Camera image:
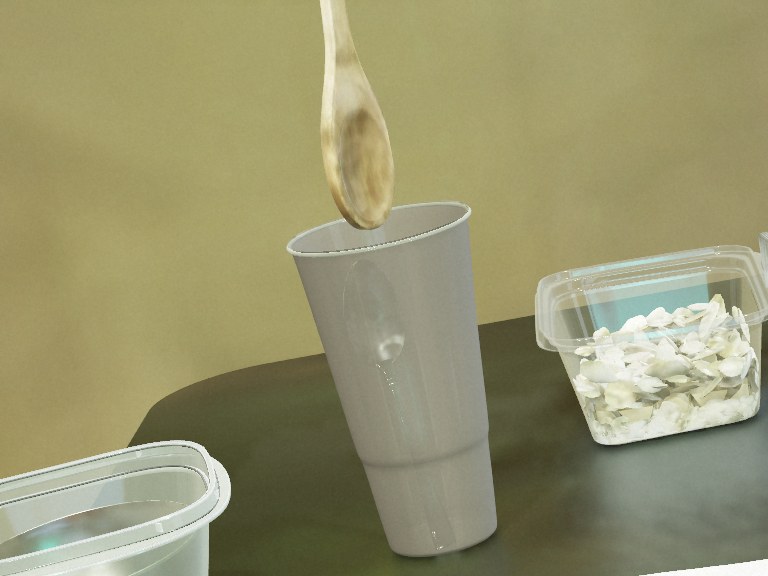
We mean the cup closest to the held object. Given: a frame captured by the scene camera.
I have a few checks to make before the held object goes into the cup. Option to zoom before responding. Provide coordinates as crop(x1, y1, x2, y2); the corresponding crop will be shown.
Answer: crop(170, 0, 540, 370)
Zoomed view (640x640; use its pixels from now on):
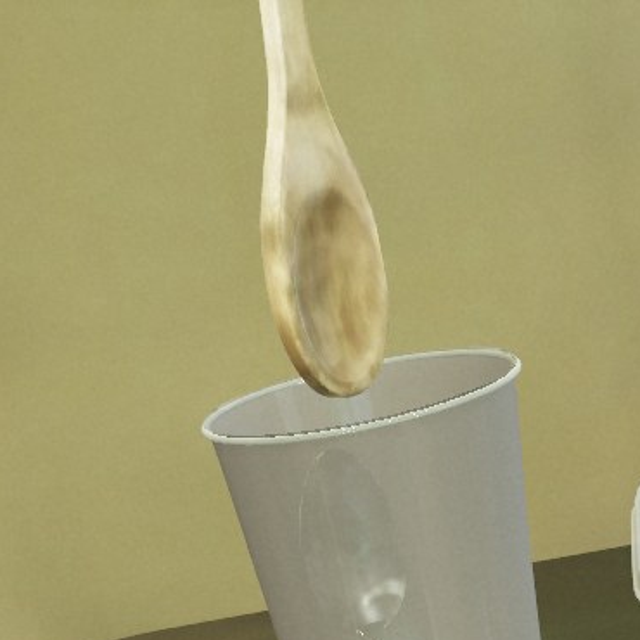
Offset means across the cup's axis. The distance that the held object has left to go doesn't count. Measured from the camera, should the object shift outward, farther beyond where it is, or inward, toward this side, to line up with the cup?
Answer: Outward
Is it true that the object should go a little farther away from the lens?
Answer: Yes
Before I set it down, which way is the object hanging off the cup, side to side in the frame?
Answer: Left
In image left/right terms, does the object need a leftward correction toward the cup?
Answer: No
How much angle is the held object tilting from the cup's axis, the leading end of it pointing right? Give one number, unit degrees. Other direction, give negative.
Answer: -3
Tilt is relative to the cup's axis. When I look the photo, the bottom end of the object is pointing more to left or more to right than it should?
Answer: left
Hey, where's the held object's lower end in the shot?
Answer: [348, 396]
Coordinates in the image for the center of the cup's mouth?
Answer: [359, 391]
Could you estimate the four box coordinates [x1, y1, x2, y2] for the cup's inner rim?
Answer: [207, 348, 513, 435]
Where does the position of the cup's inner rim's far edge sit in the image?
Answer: [353, 363]
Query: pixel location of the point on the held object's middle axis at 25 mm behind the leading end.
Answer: [336, 313]
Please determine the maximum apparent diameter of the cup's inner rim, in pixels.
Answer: 313
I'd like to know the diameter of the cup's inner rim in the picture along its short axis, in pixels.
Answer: 59
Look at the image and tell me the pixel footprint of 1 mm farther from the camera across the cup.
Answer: 0.6
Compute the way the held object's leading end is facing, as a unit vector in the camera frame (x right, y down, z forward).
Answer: [0.14, 0.97, 0.19]
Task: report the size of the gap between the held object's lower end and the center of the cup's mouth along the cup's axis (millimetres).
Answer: 1.1
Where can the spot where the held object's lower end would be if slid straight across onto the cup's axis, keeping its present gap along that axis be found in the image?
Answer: [359, 387]
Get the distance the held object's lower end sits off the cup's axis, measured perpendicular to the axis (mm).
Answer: 10.6
